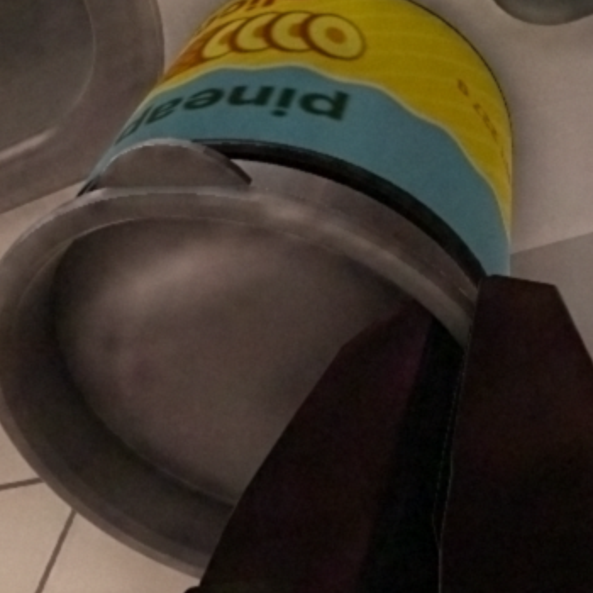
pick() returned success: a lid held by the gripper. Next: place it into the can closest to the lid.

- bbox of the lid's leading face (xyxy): [47, 156, 502, 511]
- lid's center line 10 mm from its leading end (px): (240, 418)
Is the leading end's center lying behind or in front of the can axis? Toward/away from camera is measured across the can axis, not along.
in front
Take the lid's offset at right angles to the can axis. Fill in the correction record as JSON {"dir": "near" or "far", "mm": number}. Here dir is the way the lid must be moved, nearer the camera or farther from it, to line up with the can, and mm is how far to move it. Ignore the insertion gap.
{"dir": "far", "mm": 4.5}
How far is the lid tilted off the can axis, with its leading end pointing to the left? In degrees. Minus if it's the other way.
-1
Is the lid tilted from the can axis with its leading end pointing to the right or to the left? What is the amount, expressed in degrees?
1° right
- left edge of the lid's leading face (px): (43, 281)
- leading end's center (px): (262, 358)
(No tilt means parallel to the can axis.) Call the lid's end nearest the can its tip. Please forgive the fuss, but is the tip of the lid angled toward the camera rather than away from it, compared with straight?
No
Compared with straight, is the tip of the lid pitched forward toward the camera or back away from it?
The tip is pitched back away from the camera.
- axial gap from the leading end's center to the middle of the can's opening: 7.8 mm
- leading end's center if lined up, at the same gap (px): (253, 379)
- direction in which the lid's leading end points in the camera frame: [0.22, -0.54, 0.81]
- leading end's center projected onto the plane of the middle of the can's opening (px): (276, 315)
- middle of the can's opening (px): (267, 336)
